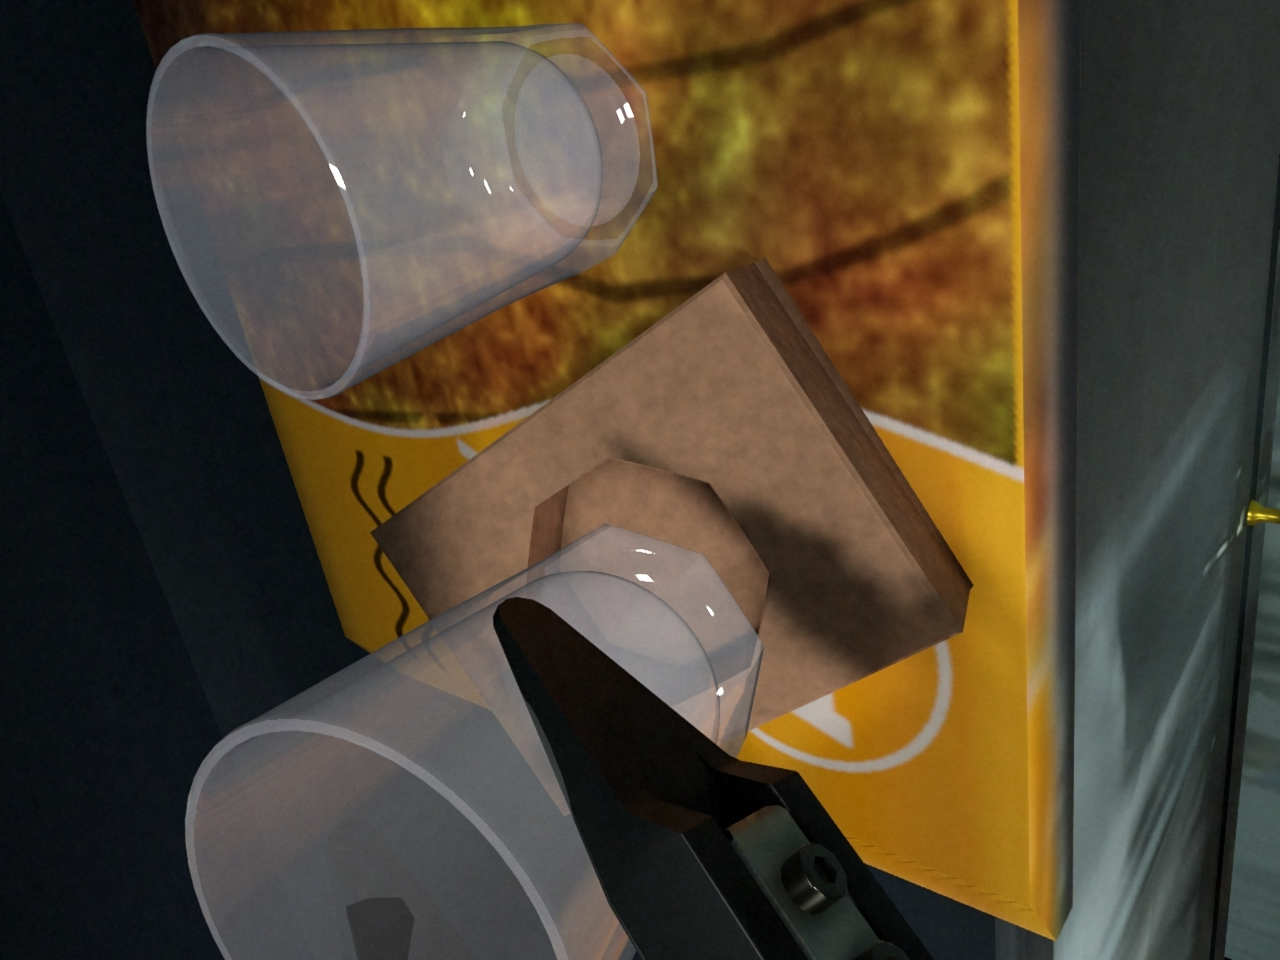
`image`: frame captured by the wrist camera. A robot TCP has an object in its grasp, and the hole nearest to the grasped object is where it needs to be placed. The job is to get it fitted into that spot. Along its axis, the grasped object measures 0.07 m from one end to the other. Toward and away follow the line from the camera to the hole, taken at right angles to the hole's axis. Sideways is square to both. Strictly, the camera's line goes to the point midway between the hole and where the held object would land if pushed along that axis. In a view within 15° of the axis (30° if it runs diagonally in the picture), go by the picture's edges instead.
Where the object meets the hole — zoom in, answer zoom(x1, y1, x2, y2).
zoom(310, 220, 1050, 960)
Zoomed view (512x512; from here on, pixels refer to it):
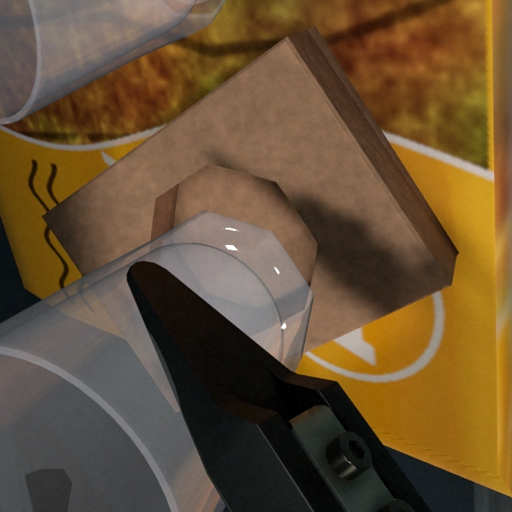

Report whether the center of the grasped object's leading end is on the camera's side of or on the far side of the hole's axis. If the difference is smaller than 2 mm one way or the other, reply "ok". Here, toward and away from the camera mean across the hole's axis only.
ok

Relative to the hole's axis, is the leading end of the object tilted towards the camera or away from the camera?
towards

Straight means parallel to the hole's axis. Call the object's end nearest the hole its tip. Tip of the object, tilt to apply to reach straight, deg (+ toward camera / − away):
-4°

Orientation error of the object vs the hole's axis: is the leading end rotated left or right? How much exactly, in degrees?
2° right

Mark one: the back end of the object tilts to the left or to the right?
left
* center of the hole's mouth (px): [228, 252]
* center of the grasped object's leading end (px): [231, 292]
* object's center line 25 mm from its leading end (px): [180, 346]
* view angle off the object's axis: 37°
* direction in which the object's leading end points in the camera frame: [0.42, -0.30, 0.85]
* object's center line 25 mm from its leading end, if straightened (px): [188, 344]
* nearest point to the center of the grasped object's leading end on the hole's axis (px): [211, 271]
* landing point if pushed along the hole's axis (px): [248, 272]
